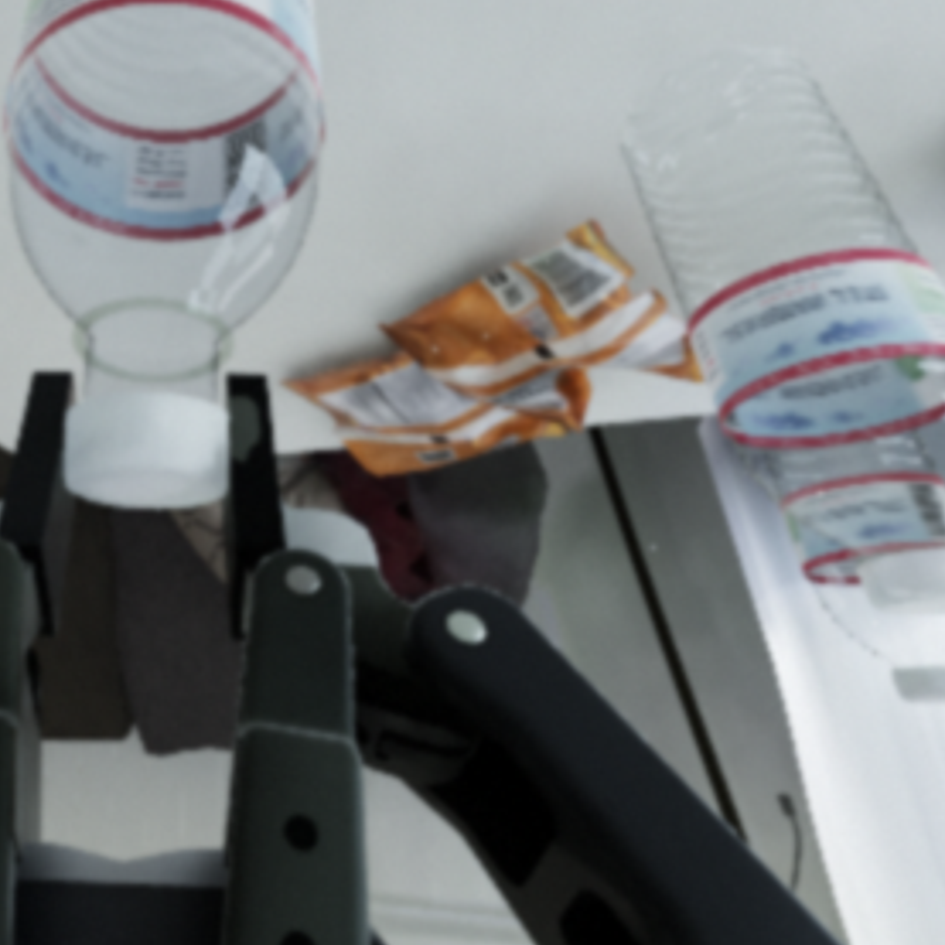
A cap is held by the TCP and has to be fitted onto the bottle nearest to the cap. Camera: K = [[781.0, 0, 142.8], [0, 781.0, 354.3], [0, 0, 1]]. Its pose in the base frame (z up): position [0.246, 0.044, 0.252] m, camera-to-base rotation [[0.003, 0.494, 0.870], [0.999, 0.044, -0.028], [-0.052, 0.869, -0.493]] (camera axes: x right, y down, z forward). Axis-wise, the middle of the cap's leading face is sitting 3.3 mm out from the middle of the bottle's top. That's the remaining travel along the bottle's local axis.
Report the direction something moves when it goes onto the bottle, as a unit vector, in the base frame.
[0.00, 0.00, -1.00]
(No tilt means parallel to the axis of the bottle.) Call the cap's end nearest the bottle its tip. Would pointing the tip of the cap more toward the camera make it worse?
Yes
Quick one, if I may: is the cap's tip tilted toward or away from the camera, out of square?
Toward
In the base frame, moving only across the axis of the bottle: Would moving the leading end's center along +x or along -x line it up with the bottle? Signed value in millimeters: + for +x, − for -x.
-2.3
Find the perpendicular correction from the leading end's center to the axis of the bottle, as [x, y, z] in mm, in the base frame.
[-2.3, 0.0, 0.0]
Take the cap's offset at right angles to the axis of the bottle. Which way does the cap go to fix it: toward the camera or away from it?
Toward the camera, 2.3 mm.
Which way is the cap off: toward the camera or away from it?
Away from the camera, 2.3 mm.
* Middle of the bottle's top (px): (149, 398)
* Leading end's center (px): (149, 422)
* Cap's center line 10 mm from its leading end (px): (146, 480)
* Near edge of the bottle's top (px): (151, 365)
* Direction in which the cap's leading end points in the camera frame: [0.04, -0.91, 0.41]
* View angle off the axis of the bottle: 64°
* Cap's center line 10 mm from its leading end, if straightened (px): (146, 478)
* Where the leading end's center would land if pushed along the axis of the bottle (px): (150, 404)
